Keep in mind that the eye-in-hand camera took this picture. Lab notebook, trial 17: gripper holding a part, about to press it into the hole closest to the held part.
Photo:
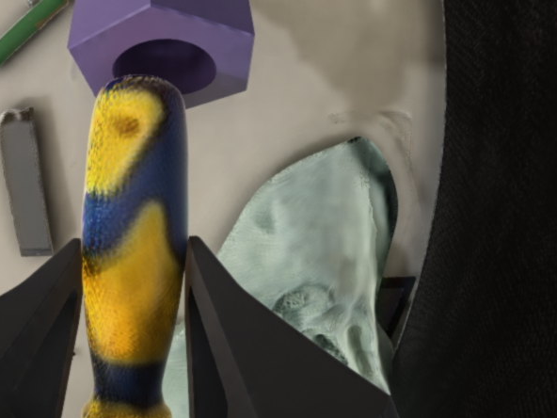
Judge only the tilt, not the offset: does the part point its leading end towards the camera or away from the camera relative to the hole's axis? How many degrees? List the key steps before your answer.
If it were straight, the part would be seen about 60° from end-on
It's seen about 67° from end-on
Its rear end leans 67 - 60 = 7° away from the camera, so its leading end points towards the camera
So: 7° towards
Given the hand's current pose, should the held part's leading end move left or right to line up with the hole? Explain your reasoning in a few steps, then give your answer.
Leading end at (140, 84), hole at (164, 71)
Gap along the axis ≈ 2.7 mm
Pushed straight in, it lands at (141, 77)
Its miss has a component of 23.7 px left
Scale that way ≈ 3.18 px/mm
Offset = 23.7 / 3.18 = 7.5 mm
So: Right
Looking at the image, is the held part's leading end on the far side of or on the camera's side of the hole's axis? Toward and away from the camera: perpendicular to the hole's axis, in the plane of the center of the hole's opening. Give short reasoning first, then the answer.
Leading end at (140, 84), hole at (164, 71)
Gap along the axis ≈ 2.7 mm
Pushed straight in, it lands at (141, 77)
Its miss has a component of 6.6 px away from the camera
Scale that way ≈ 1.66 px/mm
Offset = 6.6 / 1.66 = 4.0 mm
So: Far side
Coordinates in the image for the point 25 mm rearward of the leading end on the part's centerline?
(138, 163)
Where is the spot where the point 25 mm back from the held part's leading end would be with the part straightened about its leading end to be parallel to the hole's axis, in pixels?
(137, 160)
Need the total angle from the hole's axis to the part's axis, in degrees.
7
